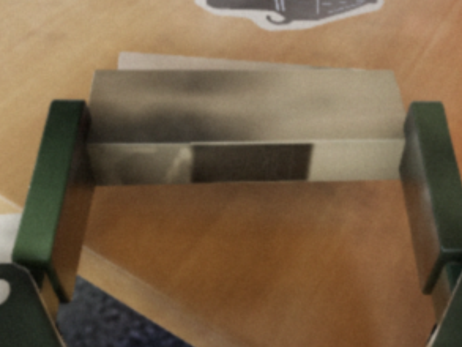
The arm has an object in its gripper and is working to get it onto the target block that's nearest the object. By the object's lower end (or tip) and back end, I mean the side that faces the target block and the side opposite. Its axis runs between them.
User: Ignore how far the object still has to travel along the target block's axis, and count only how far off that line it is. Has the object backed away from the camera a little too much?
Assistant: No
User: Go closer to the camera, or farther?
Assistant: Farther.
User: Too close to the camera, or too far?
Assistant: Too close.
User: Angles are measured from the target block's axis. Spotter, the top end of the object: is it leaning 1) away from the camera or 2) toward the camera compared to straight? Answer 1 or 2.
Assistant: 2
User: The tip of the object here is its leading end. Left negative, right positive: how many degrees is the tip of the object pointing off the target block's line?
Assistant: 4.6°
